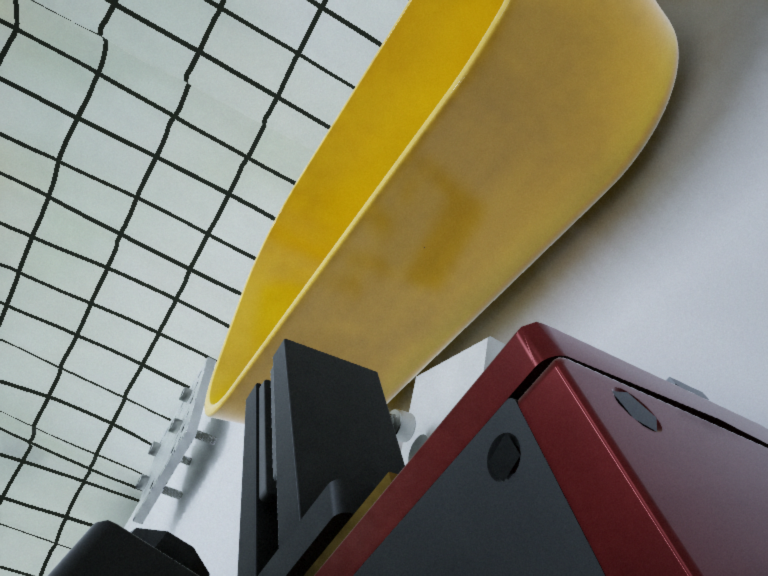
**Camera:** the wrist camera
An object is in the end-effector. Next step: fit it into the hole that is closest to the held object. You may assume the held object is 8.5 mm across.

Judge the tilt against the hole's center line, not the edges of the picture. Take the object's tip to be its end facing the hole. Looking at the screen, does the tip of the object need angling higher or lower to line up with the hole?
Lower
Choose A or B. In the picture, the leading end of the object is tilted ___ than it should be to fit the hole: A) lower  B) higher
B
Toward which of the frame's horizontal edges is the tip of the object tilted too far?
Toward the top edge
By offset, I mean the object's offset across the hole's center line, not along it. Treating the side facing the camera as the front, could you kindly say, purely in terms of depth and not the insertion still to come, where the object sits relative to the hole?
In front of it
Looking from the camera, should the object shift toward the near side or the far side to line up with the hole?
Far side
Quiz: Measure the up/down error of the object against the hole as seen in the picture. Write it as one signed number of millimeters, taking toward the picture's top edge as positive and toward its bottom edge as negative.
+4.9 mm
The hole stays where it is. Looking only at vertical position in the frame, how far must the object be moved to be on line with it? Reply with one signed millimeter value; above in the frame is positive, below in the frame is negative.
-4.9 mm
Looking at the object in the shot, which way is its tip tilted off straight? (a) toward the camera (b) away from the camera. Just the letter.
b
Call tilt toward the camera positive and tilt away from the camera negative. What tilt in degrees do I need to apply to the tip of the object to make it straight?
+7°
